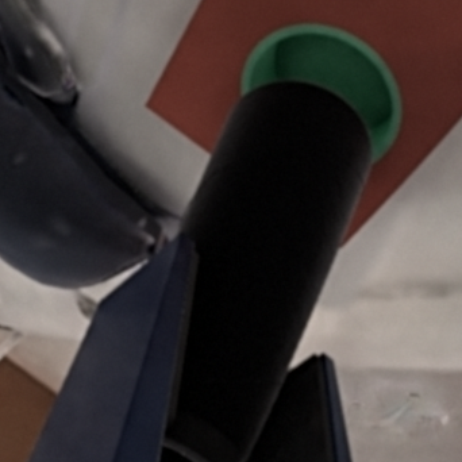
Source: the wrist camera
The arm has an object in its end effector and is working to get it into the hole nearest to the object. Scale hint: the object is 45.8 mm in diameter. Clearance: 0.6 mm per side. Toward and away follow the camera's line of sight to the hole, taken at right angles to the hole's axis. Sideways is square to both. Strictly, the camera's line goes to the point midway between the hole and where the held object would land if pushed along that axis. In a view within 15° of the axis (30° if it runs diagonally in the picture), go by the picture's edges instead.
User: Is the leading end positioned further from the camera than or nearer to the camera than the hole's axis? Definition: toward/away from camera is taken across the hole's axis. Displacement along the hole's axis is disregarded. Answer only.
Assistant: Further

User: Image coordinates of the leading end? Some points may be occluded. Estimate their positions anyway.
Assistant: [300, 138]

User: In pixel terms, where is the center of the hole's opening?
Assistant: [319, 103]

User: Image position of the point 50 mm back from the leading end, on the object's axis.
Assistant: [254, 249]

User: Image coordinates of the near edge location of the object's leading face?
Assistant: [334, 88]

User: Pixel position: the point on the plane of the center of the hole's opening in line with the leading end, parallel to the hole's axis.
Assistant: [311, 122]
